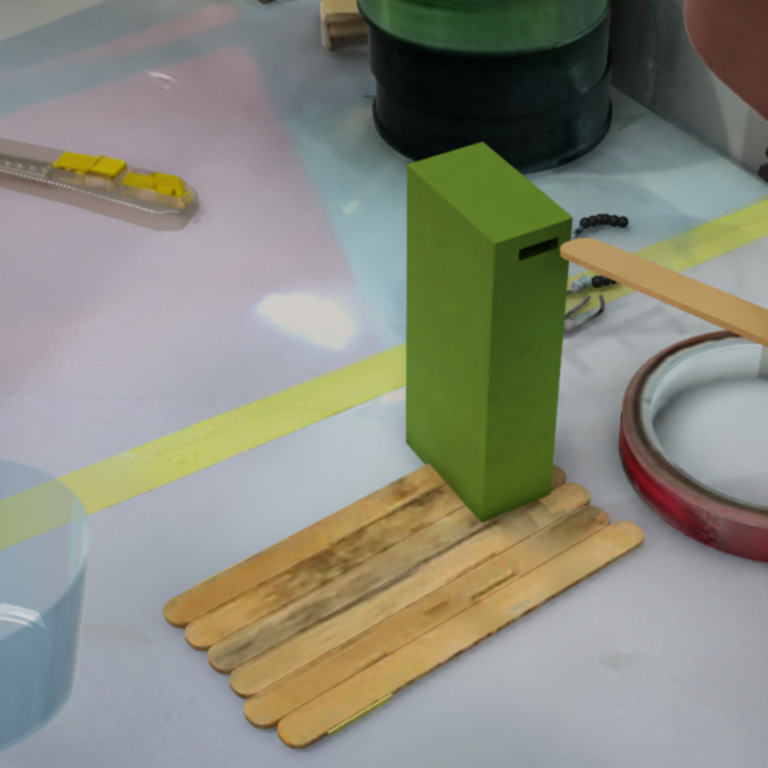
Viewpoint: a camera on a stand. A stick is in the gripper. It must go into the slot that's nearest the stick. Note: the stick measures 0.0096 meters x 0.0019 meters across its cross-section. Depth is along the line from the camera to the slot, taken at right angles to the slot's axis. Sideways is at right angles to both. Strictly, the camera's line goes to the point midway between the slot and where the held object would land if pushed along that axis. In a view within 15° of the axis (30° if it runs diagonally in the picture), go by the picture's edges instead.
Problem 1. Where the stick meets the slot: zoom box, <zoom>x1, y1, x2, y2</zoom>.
<zoom>440, 150, 670, 380</zoom>
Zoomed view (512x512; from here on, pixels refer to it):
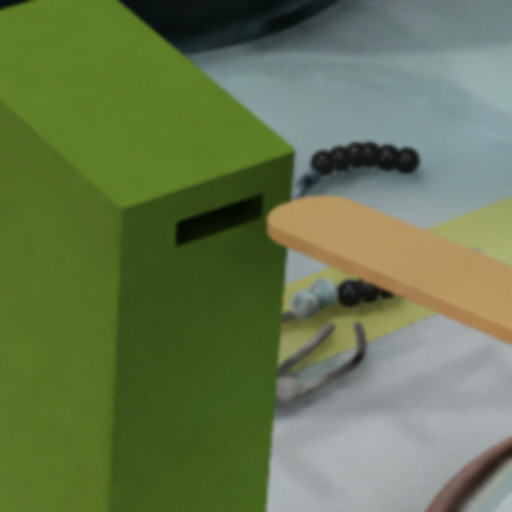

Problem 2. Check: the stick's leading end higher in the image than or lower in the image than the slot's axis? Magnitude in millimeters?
Higher, 5.4 mm

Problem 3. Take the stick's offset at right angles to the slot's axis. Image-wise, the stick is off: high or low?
High
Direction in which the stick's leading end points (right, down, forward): [-0.54, -0.33, 0.78]

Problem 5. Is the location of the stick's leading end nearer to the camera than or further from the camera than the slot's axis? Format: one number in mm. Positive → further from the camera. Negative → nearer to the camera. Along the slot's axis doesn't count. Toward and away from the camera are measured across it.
-8.1
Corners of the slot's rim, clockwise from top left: (176, 221), (263, 192), (261, 218), (175, 247)

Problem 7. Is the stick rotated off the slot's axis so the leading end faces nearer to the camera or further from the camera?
Further

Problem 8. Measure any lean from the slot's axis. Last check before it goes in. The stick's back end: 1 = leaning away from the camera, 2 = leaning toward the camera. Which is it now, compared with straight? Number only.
2
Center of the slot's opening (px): (219, 219)
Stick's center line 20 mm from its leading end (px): (417, 264)
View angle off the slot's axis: 47.7°
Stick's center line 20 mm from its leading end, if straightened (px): (405, 310)
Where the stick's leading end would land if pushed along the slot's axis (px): (213, 146)
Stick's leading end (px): (288, 210)
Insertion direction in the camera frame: [-0.49, -0.55, 0.68]
